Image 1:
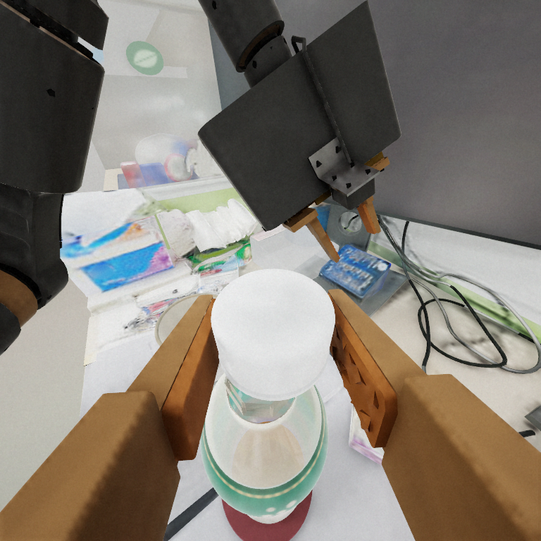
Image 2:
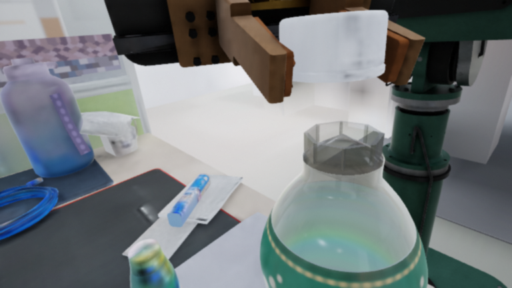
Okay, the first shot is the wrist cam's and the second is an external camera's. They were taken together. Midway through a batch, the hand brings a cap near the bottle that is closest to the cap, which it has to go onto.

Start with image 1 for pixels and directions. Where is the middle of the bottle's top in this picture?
(260, 370)

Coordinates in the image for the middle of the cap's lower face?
(273, 342)

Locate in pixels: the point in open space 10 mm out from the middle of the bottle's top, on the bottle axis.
(259, 355)

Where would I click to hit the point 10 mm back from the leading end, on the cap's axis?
(273, 319)

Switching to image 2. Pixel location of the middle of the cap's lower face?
(329, 73)

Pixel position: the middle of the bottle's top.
(342, 133)

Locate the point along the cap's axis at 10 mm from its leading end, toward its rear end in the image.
(330, 38)

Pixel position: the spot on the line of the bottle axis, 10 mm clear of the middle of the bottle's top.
(344, 103)

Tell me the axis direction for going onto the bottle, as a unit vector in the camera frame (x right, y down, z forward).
[0.08, 0.92, 0.39]

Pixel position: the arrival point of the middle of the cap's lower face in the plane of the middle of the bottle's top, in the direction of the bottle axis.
(327, 133)

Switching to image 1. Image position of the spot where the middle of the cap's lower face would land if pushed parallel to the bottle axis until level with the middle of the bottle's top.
(273, 374)

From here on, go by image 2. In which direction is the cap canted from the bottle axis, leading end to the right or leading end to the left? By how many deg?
Left, 1°

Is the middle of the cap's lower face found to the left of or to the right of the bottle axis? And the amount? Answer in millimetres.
Left, 4.8 mm

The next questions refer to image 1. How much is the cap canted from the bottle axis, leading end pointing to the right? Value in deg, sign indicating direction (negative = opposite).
1
